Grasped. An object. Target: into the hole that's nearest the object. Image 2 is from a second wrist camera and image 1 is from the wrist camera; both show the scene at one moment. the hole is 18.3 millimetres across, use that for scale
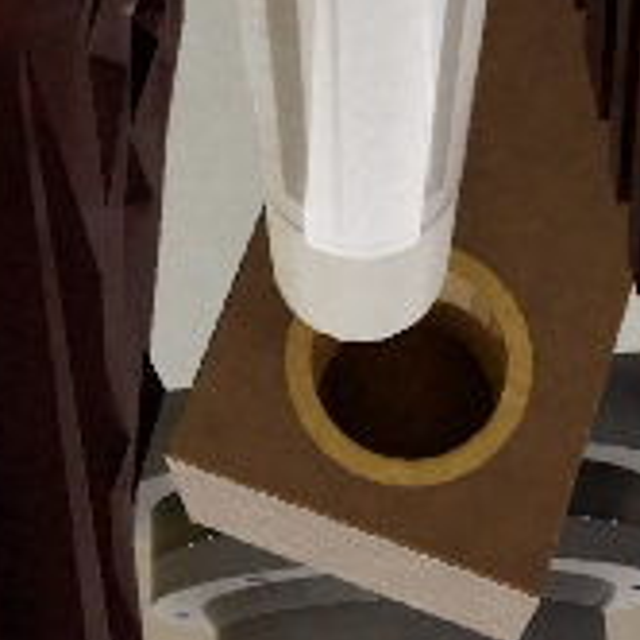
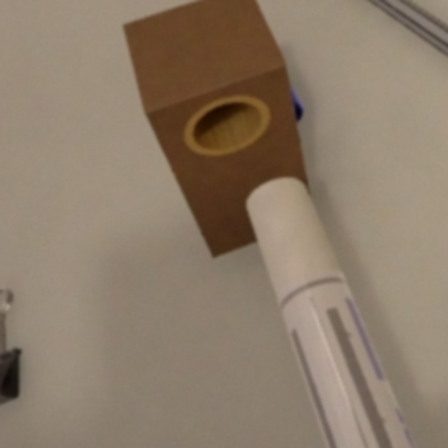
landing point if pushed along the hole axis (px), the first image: (360, 331)
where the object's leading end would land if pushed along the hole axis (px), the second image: (246, 122)
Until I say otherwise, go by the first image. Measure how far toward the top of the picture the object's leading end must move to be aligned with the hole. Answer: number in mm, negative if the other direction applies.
-2.6
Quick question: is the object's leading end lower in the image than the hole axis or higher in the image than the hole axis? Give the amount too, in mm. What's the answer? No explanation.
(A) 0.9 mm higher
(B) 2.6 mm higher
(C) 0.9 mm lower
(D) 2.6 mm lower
B
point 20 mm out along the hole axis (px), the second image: (250, 190)
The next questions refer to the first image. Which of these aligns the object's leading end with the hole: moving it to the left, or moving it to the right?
right
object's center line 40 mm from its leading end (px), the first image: (360, 73)
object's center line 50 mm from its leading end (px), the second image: (360, 419)
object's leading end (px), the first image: (360, 256)
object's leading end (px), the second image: (275, 195)
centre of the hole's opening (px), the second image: (227, 126)
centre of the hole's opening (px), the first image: (408, 358)
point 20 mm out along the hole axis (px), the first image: (413, 296)
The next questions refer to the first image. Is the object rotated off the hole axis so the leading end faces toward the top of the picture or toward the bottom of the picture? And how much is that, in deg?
up, 1 degree
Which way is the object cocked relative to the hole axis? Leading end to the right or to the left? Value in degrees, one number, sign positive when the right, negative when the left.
0
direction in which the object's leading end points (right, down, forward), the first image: [0.02, 0.47, 0.88]
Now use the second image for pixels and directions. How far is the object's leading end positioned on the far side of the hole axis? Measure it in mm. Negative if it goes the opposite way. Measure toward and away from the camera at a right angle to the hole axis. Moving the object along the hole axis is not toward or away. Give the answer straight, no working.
1.0
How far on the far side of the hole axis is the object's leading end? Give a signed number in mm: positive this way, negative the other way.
1.0
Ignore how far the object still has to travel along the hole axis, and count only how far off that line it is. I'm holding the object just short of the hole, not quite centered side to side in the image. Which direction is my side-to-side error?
Rightward.
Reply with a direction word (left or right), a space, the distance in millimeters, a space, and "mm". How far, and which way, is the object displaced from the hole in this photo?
right 5.0 mm
